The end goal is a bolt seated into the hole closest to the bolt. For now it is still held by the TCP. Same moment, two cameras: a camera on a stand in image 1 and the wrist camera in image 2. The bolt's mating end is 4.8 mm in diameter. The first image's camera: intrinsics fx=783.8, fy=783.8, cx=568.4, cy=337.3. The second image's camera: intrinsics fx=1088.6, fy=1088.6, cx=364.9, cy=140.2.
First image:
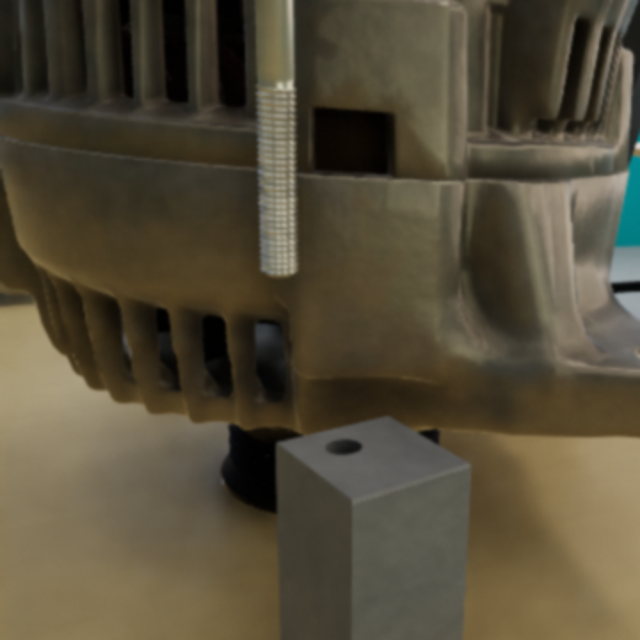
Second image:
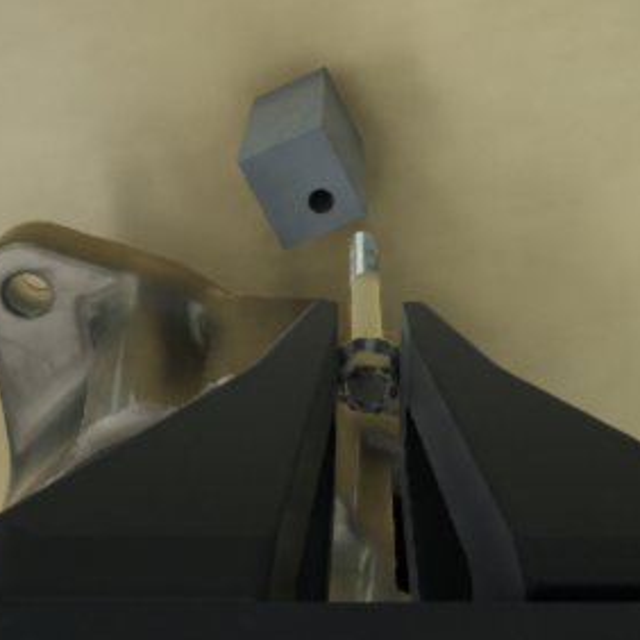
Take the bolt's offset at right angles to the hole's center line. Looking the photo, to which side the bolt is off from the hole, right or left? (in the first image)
Left

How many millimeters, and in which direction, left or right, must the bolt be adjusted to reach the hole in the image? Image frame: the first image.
8.4 mm, right

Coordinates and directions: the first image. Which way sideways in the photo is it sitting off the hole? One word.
left

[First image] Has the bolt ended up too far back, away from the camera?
No

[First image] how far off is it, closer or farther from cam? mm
closer, 2.8 mm

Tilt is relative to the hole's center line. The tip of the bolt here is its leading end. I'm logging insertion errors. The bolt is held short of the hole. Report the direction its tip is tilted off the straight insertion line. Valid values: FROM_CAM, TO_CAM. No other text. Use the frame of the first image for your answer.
FROM_CAM
